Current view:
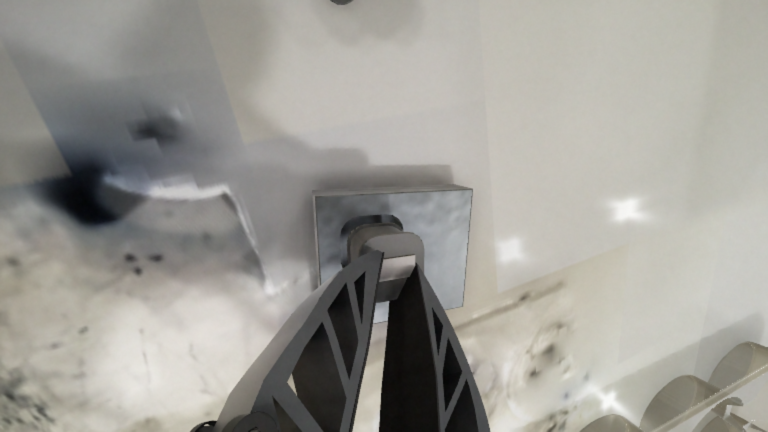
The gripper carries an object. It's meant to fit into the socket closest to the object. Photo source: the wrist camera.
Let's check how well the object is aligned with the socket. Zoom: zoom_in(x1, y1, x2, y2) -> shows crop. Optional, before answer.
zoom_in(300, 180, 430, 310)
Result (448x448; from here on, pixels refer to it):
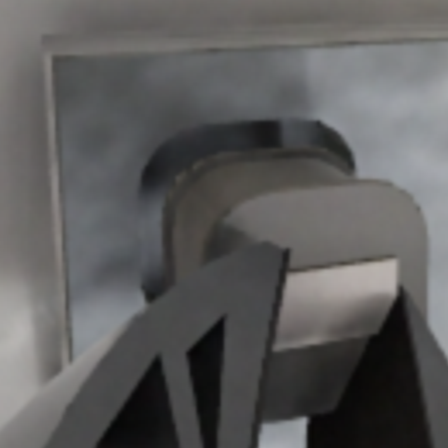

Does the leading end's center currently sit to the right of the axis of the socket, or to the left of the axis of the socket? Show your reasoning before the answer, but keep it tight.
Leading end at (264, 250), socket at (251, 229)
Gap along the axis ≈ 10.4 mm
Pushed straight in, it lands at (243, 223)
Its miss has a component of 7.7 px to the left
Scale that way ≈ 6.9 px/mm
Offset = 7.7 / 6.9 = 1.1 mm
So: left

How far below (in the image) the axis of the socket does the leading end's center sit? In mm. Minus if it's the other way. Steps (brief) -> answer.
Leading end at (264, 250), socket at (251, 229)
Gap along the axis ≈ 10.4 mm
Pushed straight in, it lands at (243, 223)
Its miss has a component of 7.2 px toward the top of the picture
Scale that way ≈ 6.69 px/mm
Offset = 7.2 / 6.69 = 1.1 mm
So: -1.1

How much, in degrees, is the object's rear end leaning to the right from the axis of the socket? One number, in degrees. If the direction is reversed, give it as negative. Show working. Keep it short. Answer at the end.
Leading end at (264, 250)
20 mm back along its center line: (321, 303)
If it were straight, that would be at (314, 314)
The difference has a component of 6.4 px to the right
At about 8.6 px/mm, that's 6.4 / 8.6 = 0.7 mm
Its rear end leans asin(0.7 / 20) = 2° that way, so its leading end points to the left
So: 2

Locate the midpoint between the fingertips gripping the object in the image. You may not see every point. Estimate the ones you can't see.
(309, 283)

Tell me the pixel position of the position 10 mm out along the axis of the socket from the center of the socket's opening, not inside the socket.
(271, 255)

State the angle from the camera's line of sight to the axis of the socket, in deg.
26

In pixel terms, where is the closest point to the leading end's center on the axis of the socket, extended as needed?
(272, 256)

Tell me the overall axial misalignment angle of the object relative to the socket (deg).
4
